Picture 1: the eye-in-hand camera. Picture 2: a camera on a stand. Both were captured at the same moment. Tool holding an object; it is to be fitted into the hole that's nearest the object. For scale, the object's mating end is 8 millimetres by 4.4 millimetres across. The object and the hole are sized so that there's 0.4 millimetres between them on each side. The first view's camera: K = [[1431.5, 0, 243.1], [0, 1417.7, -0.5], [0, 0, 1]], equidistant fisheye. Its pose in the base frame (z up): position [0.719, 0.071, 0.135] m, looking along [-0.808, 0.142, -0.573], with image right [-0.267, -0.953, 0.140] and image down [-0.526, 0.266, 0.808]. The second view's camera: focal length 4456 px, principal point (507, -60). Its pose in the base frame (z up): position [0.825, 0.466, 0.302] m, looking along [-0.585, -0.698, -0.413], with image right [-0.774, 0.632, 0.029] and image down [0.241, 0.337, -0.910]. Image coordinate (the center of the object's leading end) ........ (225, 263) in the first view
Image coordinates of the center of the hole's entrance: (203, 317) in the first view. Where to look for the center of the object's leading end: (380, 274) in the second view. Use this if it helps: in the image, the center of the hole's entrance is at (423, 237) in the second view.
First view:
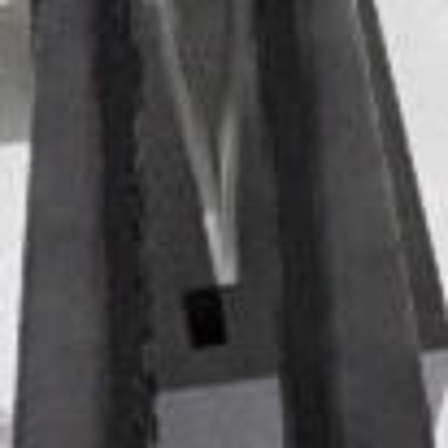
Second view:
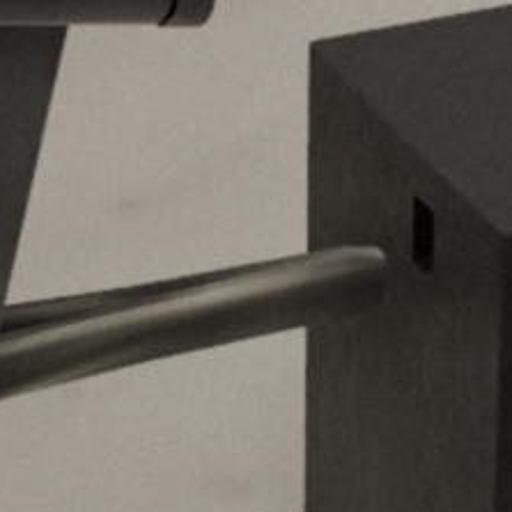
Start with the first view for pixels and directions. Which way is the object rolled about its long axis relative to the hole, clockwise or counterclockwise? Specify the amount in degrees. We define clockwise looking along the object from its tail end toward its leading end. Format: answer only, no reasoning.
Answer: Clockwise, 4°

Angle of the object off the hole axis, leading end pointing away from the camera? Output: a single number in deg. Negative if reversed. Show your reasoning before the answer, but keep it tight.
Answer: If it were straight, the object would be seen about 25° from end-on
It's seen about 25° from end-on
Its tail end leans 25 - 25 = 0°
Answer: 0

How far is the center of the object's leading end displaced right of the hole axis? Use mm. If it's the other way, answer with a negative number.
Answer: 4.1

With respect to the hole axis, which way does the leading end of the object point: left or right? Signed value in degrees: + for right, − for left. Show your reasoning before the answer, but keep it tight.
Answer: Leading end at (225, 263)
50 mm back along its center line: (205, 66)
If it were straight, that would be at (199, 71)
The difference has a component of 6.6 px right
At about 9.41 px/mm, that's 6.6 / 9.41 = 0.7 mm
Its tail end leans asin(0.7 / 50) = 1° that way, so its leading end points left
Answer: -1

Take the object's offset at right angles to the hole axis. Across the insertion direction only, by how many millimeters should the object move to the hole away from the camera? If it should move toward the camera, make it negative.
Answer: -6.1 mm

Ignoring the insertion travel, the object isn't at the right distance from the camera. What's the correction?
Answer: Bring it closer to the camera.

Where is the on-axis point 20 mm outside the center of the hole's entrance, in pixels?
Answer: (192, 257)

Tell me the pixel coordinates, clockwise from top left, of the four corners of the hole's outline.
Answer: (180, 290), (218, 285), (227, 344), (188, 349)

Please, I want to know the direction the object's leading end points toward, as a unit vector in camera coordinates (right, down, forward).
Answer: [0.03, 0.58, 0.81]

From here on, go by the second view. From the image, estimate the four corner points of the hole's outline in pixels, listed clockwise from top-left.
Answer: (414, 193), (433, 213), (432, 281), (412, 261)

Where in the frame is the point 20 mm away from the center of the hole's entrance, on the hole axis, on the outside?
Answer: (262, 270)

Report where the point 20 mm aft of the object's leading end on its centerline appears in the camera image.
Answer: (219, 307)

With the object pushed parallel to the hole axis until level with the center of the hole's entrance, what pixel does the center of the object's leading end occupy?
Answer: (407, 268)

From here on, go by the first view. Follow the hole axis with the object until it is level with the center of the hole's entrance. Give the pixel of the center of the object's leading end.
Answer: (227, 273)
